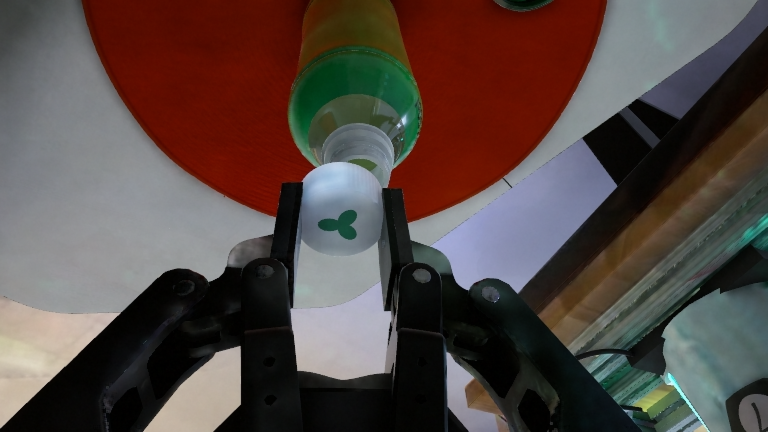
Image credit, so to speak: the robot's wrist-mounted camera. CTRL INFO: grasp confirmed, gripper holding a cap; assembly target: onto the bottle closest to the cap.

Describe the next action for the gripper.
Move the cap 7 mm right and 13 mm to the far side. Then slide it straight on.

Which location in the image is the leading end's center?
[340, 196]

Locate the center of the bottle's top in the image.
[359, 180]

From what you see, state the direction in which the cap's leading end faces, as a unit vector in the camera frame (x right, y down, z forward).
[-0.07, -0.61, 0.79]

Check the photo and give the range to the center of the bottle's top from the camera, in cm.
21.4 cm

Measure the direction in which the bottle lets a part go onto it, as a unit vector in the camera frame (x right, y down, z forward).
[-0.07, -0.62, 0.78]

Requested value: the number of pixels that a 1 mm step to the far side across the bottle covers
2.0

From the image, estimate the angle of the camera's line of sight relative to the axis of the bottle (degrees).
34°

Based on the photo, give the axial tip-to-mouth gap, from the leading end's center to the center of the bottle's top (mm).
29 mm

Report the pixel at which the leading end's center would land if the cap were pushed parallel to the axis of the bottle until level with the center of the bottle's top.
[340, 154]
